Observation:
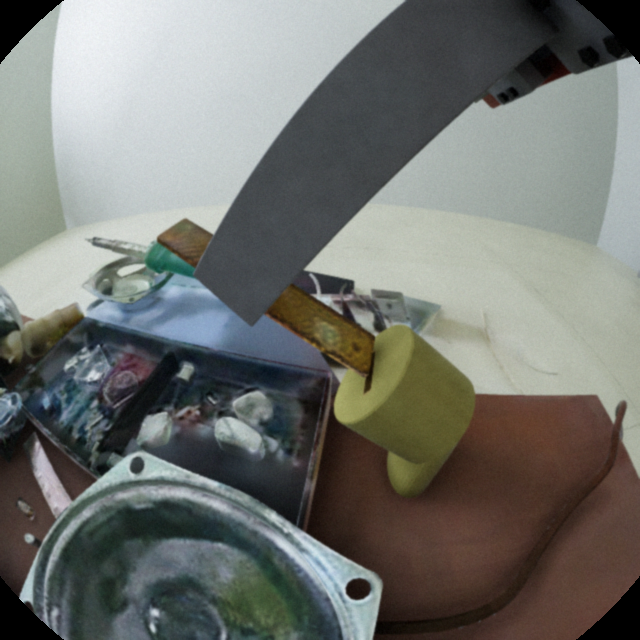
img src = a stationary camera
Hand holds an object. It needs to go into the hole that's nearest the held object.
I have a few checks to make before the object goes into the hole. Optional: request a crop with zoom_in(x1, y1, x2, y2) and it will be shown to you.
zoom_in(250, 250, 440, 440)
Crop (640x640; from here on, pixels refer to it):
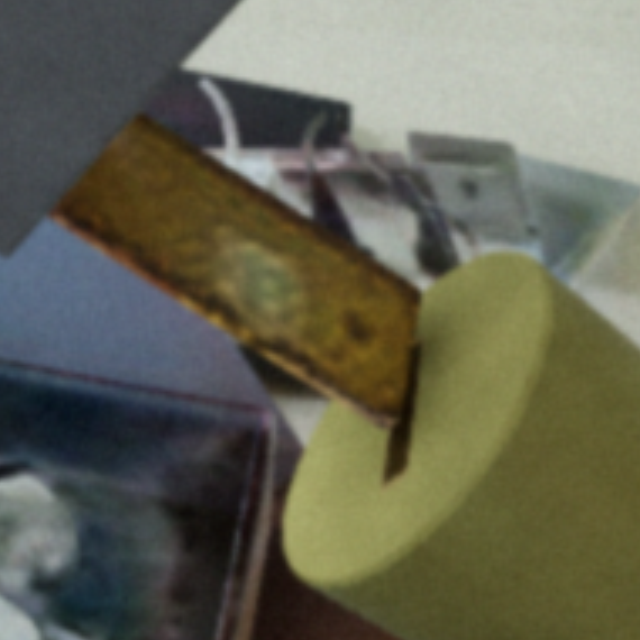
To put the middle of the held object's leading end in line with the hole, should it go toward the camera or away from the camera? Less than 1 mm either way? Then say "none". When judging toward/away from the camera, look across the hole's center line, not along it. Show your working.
Leading end at [412, 363], hole at [403, 408]
Gap along the axis ≈ 0.9 mm
Pushed straight in, it lands at [420, 369]
Its miss has a component of 10.0 px away from the camera
Scale that way ≈ 4.53 px/mm
Offset = 10.0 / 4.53 = 2.2 mm
So: toward
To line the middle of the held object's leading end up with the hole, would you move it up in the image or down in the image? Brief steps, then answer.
Leading end at [412, 363], hole at [403, 408]
Gap along the axis ≈ 0.9 mm
Pushed straight in, it lands at [420, 369]
Its miss has a component of 41.8 px up in the image
Scale that way ≈ 11.6 px/mm
Offset = 41.8 / 11.6 = 3.6 mm
So: down
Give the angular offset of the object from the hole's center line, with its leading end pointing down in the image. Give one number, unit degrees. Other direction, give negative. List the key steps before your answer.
Leading end at [412, 363]
30 mm back along its center line: [117, 177]
If it were straight, that would be at [131, 156]
The difference has a component of 25.1 px down in the image
At about 12.16 px/mm, that's 25.1 / 12.16 = 2.1 mm
Its tail end leans asin(2.1 / 30) = 4° that way, so its leading end points up in the image
So: -4
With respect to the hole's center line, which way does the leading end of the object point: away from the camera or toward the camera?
toward
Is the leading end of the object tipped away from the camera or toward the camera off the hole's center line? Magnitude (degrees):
5 deg toward
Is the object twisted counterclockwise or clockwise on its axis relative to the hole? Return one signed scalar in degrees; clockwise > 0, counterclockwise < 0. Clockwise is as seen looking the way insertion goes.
+10
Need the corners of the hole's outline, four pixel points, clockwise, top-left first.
[400, 357], [422, 338], [406, 469], [381, 487]
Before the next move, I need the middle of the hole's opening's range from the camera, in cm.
8.2 cm
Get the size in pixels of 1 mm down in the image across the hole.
11.7
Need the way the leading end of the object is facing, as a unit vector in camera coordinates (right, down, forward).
[0.84, 0.53, 0.08]
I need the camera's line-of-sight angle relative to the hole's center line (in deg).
66
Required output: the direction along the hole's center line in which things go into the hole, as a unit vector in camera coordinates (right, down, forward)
[0.79, 0.59, 0.16]
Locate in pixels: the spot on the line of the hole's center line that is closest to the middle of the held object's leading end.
[395, 403]
